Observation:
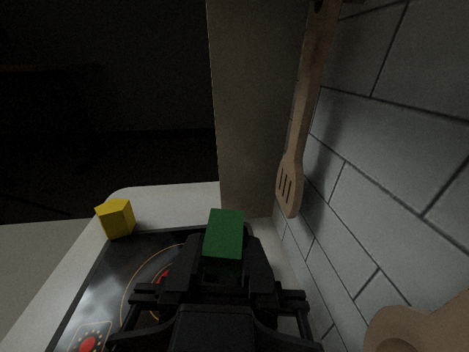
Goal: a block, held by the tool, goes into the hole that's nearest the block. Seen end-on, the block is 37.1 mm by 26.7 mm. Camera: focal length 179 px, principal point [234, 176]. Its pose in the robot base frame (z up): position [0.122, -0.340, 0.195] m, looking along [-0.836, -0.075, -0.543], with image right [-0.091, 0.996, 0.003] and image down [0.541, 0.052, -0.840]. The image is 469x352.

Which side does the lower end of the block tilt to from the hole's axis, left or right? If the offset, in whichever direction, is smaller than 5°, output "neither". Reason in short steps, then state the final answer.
Lower end at [225, 252]
30 mm back along its center line: [224, 236]
If it were straight, that would be at [224, 229]
The difference has a component of 0.5 px left
At about 1.31 px/mm, that's 0.5 / 1.31 = 0.4 mm
Its top leans asin(0.4 / 30) = 1° that way, so its lower end points right
Answer: neither
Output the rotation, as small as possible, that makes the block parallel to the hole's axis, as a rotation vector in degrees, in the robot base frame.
[2, -12, 0]
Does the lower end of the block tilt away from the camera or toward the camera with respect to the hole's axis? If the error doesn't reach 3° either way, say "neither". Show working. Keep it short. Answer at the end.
Lower end at [225, 252]
30 mm back along its center line: [224, 236]
If it were straight, that would be at [224, 229]
The difference has a component of 6.9 px toward the camera
At about 1.05 px/mm, that's 6.9 / 1.05 = 6.6 mm
Its top leans asin(6.6 / 30) = 13° that way, so its lower end points away from the camera
Answer: away
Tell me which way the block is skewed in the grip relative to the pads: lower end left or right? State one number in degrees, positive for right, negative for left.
1
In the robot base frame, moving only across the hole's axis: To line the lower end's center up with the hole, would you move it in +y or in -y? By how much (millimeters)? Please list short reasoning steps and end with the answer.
Move right ≈ -2.2 mm, along [-0.18, 0.98, 0.00]
Move away from the camera ≈ 5.6 mm, along [-0.98, -0.18, 0.00]
y: -2.2 × 0.98 + 5.6 × -0.18 = -3.2 mm
Answer: -y, 3.2 mm
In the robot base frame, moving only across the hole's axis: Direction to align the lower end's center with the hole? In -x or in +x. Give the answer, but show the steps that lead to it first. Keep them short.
Move right ≈ -2.2 mm, along [-0.18, 0.98, 0.00]
Move away from the camera ≈ 5.6 mm, along [-0.98, -0.18, 0.00]
x: -2.2 × -0.18 + 5.6 × -0.98 = -5.1 mm
Answer: -x
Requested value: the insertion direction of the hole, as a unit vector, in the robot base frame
[0.00, 0.00, -1.00]
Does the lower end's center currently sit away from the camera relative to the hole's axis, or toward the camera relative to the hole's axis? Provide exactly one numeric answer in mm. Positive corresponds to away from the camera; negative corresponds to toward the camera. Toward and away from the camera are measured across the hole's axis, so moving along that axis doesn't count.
-5.6
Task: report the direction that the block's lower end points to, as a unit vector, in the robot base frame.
[-0.22, -0.03, -0.98]
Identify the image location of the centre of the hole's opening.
[223, 262]
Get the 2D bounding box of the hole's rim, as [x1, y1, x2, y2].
[202, 242, 241, 286]
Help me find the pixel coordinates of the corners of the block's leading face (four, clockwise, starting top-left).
[214, 231], [242, 233], [239, 277], [206, 274]
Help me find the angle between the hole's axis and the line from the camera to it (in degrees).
32°
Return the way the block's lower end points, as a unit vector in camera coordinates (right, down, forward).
[-0.01, 0.70, 0.71]
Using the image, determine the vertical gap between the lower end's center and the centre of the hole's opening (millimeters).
23.4 mm
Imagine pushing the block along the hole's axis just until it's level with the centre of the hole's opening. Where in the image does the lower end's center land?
[226, 267]
